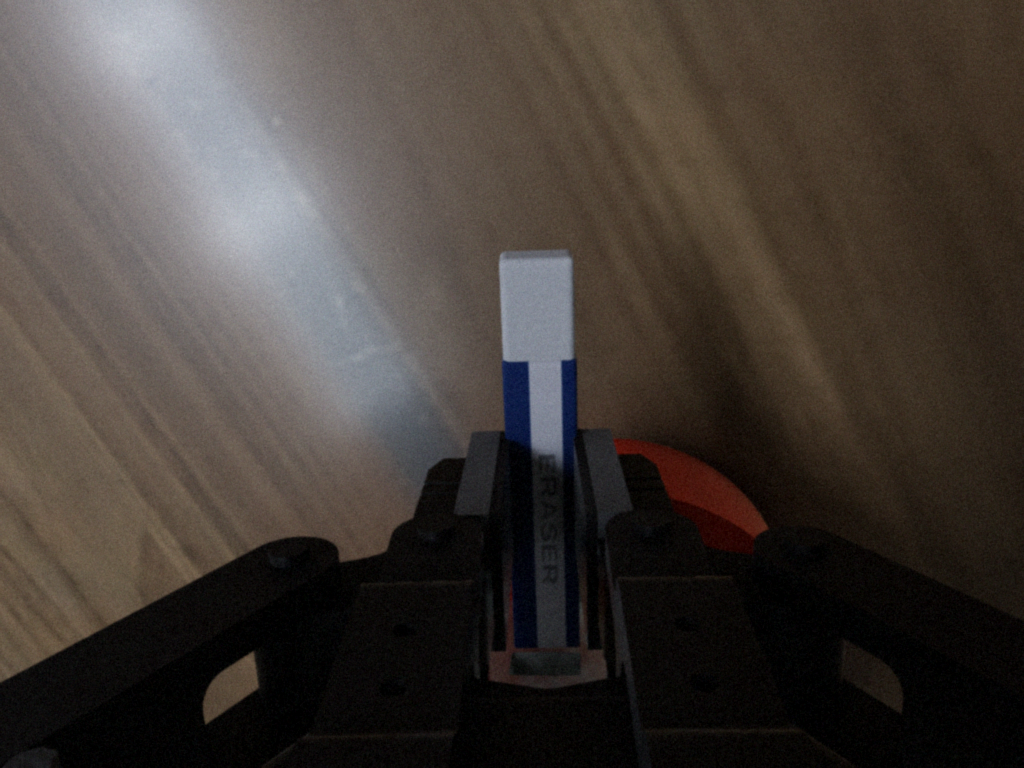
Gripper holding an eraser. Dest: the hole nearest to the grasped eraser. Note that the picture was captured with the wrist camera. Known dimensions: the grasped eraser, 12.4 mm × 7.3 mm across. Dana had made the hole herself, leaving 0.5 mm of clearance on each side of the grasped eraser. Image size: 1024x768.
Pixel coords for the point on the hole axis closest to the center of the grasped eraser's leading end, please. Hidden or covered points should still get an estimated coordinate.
(544, 647)
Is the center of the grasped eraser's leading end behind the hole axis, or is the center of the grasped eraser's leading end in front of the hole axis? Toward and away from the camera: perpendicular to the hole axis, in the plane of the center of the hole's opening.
behind
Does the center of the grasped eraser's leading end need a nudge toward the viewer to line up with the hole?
yes
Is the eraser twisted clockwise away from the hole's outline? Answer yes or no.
No
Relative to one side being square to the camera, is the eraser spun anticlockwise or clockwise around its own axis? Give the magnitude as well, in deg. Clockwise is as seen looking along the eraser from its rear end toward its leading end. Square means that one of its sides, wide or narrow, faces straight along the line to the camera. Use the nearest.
anticlockwise, 0.4 deg
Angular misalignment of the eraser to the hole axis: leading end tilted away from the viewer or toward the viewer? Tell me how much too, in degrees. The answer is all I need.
away, 8.7 deg
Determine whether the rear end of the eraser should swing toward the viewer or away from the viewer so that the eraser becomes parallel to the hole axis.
away
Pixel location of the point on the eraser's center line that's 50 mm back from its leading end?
(540, 397)
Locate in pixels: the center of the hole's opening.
(545, 663)
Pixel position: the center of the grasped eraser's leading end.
(546, 636)
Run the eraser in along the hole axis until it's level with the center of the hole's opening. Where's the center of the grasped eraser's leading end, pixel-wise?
(547, 652)
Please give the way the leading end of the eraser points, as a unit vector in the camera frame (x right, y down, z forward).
[0.04, 0.93, 0.37]
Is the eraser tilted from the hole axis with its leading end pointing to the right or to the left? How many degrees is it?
left, 0.4 deg
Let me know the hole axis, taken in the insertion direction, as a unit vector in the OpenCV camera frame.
[0.04, 0.97, 0.22]
